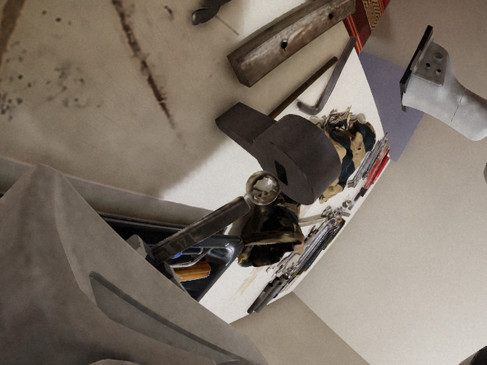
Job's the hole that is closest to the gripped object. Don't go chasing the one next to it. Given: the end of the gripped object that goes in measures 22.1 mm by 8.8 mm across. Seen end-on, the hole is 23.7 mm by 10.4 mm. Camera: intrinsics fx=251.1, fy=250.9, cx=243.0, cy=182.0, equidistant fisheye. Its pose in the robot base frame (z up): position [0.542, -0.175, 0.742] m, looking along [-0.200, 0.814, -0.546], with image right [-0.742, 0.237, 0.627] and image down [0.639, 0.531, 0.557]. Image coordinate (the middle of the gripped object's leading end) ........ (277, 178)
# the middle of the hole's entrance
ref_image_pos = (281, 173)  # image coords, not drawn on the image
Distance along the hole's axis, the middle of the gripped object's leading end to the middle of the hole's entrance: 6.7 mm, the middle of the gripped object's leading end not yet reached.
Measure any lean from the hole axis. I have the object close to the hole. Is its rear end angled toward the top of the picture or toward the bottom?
Top
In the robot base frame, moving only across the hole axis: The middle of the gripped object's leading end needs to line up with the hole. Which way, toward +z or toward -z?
-z
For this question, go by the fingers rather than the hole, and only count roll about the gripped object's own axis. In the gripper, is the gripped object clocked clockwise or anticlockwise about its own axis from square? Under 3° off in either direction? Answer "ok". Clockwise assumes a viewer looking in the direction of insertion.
anticlockwise
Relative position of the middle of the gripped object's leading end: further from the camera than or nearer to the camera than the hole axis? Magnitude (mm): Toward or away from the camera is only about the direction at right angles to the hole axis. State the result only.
5.5 mm nearer
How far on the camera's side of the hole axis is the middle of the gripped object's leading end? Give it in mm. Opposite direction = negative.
+5.5
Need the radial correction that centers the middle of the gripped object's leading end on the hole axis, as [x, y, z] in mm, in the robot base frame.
[0.0, 4.5, -3.3]
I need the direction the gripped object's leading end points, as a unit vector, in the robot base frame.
[-0.97, -0.04, 0.22]
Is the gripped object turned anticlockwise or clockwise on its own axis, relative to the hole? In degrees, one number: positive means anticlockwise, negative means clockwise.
+30
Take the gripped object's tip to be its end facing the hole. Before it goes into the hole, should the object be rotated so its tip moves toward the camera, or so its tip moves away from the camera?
It should be rotated so its tip moves away from the camera.
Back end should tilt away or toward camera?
toward
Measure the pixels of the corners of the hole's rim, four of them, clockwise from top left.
(273, 159), (285, 167), (288, 186), (278, 178)
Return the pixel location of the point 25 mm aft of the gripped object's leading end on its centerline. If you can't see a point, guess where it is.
(244, 199)
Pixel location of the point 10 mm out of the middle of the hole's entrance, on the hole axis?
(270, 182)
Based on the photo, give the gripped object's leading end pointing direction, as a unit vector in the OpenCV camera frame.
[0.85, -0.52, 0.04]
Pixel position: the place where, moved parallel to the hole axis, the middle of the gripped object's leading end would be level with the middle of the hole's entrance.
(284, 172)
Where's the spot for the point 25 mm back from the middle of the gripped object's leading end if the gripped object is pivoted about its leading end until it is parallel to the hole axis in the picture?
(248, 204)
